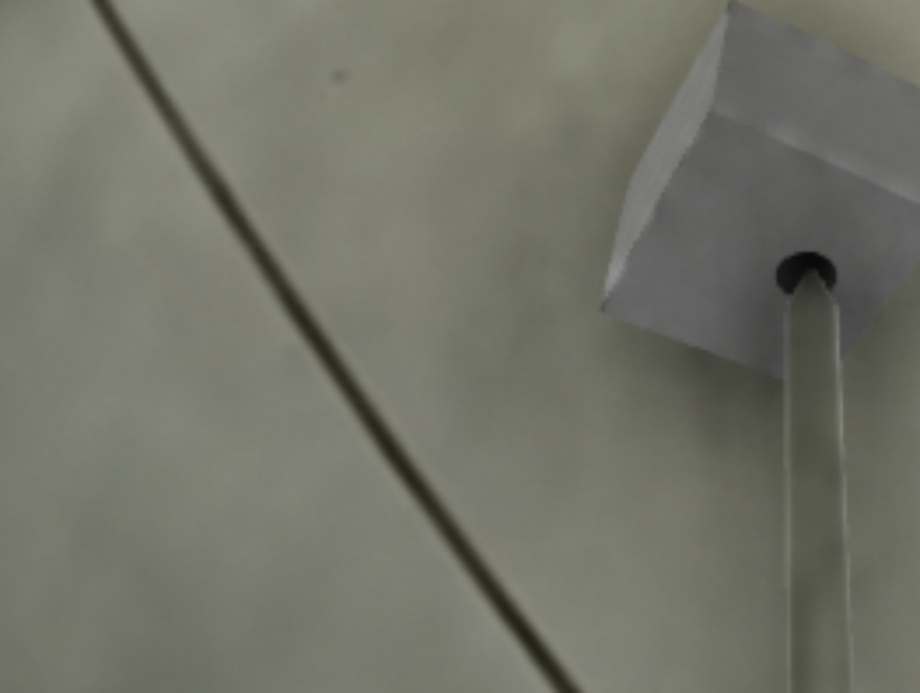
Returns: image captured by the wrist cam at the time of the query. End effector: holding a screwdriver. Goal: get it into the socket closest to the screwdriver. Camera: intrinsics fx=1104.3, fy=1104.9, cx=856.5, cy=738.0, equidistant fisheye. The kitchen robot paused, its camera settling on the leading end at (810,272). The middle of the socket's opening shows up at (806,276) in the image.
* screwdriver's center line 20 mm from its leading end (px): (814,421)
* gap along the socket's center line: 1.8 mm
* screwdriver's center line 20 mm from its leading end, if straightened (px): (808,410)

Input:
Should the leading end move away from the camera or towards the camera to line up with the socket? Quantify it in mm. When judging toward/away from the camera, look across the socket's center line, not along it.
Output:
1.9 mm away

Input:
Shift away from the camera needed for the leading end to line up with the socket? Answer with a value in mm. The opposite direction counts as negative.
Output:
1.9

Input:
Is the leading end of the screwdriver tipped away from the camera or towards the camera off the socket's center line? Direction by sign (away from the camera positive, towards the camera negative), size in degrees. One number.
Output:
-4

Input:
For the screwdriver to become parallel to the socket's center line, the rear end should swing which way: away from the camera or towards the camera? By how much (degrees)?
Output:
4° towards

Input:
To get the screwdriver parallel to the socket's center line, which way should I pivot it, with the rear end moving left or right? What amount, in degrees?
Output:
1° left

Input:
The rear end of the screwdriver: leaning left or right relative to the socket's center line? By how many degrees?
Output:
1° right
